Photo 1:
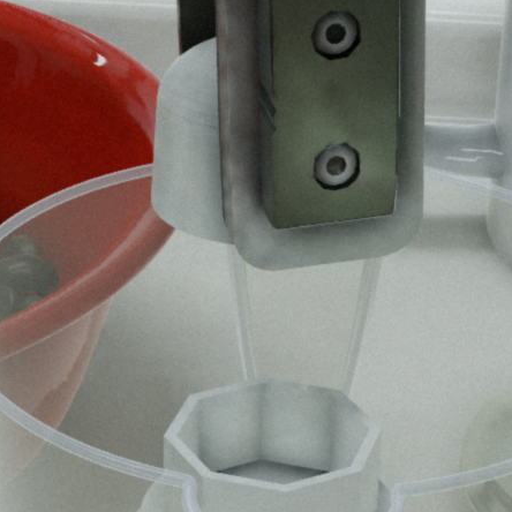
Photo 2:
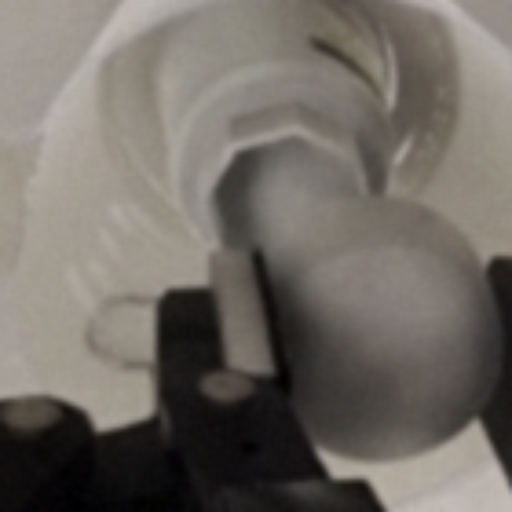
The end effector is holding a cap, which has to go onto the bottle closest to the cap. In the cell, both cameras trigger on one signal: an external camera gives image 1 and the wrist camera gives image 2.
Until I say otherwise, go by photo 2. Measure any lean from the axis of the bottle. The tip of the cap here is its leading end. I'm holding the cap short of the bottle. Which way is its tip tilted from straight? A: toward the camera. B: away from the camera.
B
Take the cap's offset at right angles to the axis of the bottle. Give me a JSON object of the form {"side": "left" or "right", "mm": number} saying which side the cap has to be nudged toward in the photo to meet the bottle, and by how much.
{"side": "left", "mm": 8.4}
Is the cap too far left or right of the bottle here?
right
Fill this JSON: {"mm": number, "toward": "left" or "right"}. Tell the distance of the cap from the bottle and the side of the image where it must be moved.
{"mm": 8.4, "toward": "left"}
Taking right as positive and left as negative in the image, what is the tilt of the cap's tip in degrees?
-4.3°
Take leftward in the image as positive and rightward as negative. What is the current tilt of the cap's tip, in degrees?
4.3°
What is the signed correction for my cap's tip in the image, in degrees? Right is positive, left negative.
4.3°
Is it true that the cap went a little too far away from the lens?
Yes
